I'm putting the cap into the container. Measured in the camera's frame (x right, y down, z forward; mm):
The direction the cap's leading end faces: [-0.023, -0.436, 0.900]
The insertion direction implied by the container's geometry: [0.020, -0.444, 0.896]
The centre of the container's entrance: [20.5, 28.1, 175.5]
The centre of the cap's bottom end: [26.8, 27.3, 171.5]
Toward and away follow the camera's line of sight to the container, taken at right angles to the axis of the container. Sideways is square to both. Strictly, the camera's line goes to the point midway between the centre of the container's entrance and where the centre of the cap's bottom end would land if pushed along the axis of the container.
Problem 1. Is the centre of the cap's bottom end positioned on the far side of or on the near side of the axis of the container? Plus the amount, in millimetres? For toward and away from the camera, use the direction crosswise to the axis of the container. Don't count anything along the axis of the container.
1.1 mm to the near side
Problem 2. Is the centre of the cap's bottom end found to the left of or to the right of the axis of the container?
right
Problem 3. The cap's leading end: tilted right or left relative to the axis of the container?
left
